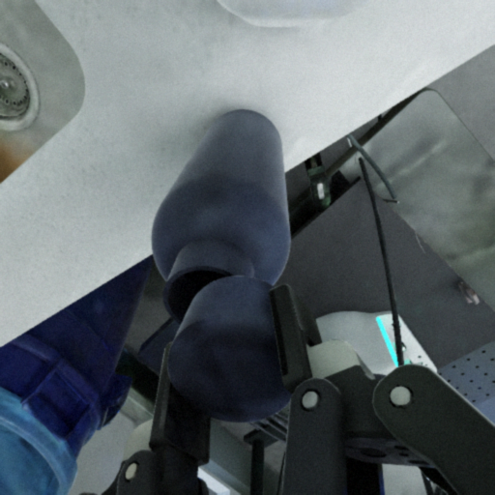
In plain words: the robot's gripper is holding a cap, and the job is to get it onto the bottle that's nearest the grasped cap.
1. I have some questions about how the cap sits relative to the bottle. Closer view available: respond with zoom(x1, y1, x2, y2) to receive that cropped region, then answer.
zoom(150, 210, 410, 470)
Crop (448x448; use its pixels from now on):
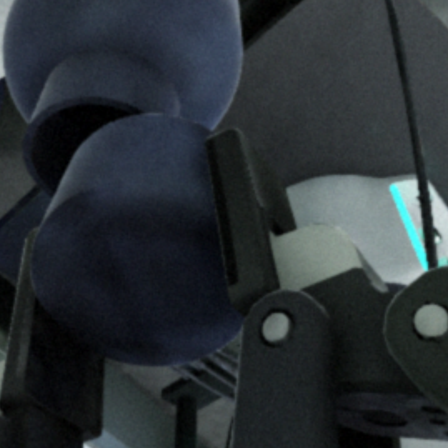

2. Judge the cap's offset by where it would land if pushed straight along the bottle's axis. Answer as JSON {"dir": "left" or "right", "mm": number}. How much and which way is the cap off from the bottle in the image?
{"dir": "right", "mm": 15}

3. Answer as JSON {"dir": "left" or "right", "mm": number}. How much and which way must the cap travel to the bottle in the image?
{"dir": "left", "mm": 15}

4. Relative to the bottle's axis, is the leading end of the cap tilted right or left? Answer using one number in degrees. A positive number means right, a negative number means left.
4

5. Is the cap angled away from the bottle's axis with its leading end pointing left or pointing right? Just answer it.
right

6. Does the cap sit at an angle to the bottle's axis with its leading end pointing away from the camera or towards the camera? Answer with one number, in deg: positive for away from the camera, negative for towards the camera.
9
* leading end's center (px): [159, 196]
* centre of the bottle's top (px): [98, 159]
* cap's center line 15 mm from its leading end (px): [150, 240]
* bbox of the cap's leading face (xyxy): [66, 112, 253, 271]
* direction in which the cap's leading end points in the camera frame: [0.10, -0.38, 0.92]
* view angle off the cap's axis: 35°
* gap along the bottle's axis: 10 mm
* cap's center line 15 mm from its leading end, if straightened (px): [153, 249]
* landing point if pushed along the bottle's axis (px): [161, 167]
